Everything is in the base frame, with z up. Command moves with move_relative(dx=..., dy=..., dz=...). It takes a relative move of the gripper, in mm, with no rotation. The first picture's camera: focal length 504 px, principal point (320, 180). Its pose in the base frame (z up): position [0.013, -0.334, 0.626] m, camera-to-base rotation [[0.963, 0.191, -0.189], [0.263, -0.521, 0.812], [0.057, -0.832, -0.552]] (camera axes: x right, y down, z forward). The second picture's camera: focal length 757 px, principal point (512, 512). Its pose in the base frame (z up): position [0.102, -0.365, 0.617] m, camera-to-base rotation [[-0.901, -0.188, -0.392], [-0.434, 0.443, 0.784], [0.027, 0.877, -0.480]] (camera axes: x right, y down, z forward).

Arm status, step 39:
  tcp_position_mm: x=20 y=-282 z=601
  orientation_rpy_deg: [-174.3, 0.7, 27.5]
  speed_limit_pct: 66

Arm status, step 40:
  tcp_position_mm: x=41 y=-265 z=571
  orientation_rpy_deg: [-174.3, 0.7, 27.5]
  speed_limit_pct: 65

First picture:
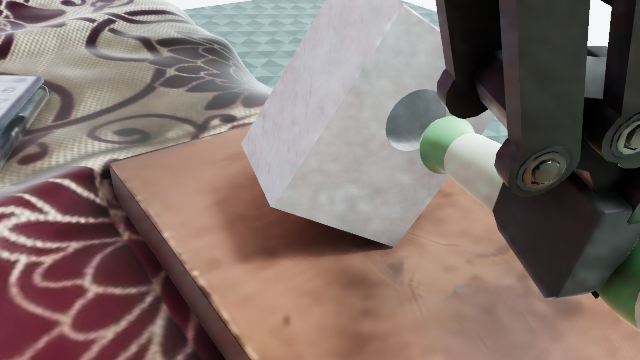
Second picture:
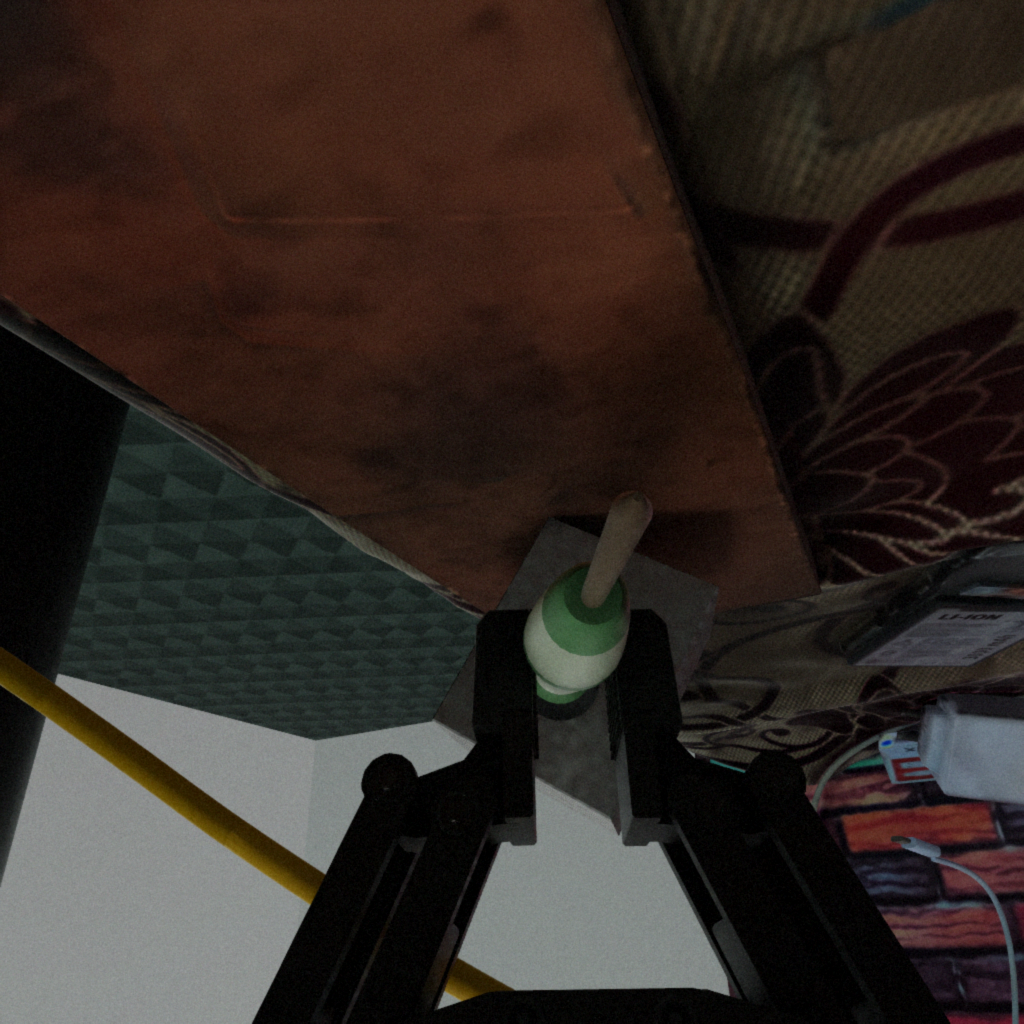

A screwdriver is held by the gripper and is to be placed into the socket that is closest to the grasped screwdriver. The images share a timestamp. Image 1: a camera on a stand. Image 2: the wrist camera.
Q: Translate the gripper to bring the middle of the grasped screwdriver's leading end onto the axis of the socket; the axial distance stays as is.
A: move_relative(dx=1, dy=1, dz=-2)
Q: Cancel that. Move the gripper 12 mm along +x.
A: move_relative(dx=12, dy=0, dz=0)
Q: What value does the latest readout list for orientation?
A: [-174.3, 0.7, 27.5]
